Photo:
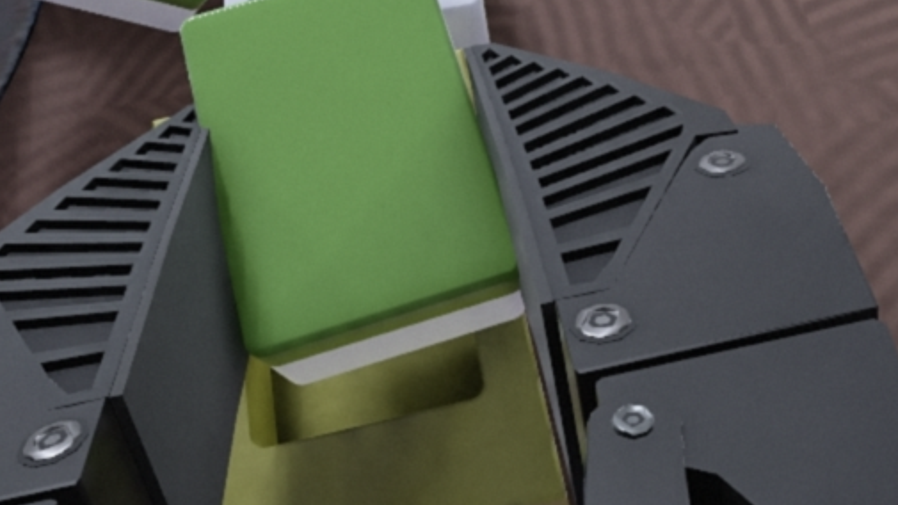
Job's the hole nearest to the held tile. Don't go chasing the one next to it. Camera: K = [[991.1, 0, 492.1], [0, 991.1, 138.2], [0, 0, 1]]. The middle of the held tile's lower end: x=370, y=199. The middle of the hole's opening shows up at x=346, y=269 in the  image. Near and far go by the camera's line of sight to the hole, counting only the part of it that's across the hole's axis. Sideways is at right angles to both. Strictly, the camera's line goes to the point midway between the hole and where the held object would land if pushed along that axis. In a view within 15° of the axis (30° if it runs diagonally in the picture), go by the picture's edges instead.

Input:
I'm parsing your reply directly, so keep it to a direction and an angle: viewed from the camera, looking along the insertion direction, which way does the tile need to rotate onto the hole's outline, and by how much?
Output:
clockwise 5°
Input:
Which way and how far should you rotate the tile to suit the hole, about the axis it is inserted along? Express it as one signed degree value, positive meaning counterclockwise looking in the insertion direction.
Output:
-5°
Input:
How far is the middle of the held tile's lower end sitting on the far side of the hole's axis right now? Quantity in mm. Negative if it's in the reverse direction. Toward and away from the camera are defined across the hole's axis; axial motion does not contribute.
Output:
2.3
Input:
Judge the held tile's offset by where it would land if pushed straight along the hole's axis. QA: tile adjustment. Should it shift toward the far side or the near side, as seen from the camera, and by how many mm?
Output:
Near side, 2.3 mm
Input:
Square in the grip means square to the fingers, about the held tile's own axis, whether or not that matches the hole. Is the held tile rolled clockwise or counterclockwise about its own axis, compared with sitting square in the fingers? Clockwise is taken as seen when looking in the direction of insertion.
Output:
Counterclockwise
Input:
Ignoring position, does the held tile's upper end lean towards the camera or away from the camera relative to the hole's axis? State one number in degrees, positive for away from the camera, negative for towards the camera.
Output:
-6
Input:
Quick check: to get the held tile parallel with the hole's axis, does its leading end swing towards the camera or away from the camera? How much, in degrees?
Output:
6° towards
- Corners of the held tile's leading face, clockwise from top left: x=227, y=94, x=437, y=33, x=529, y=316, x=293, y=390
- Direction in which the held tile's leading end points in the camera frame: [0.04, 0.39, 0.92]
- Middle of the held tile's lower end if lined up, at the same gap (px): x=326, y=241
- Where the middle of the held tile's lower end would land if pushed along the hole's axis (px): x=386, y=230
